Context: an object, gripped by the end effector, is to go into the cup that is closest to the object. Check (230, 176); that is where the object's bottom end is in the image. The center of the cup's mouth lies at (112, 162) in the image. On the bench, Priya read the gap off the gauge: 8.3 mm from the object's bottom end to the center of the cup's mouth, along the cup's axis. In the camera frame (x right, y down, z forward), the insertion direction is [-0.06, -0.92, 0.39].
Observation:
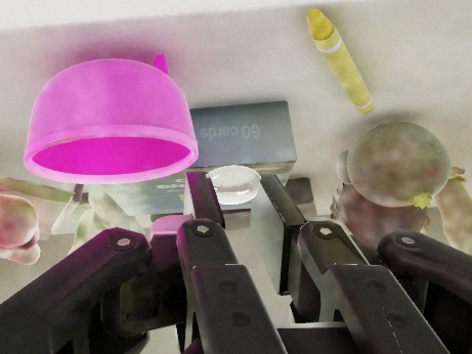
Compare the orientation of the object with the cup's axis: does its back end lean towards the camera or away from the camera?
Towards

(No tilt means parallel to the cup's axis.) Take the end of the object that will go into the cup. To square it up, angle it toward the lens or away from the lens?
Toward the lens

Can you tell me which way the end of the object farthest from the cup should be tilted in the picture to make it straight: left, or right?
Right

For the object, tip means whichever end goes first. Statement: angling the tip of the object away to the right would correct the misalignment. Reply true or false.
false

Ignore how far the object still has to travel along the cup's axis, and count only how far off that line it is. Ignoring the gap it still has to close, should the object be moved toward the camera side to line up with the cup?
No

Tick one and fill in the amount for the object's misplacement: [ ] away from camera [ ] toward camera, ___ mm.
Toward camera, 4 mm

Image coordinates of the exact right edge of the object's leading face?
(259, 175)

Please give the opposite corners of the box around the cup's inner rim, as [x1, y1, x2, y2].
[30, 136, 192, 182]

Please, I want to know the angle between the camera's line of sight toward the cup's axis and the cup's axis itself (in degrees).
74 degrees

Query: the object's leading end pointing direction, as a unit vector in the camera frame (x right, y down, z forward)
[-0.02, -0.81, 0.59]

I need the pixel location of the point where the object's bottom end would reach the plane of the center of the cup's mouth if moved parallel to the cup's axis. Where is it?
(228, 151)

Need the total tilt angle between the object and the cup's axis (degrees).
13 degrees
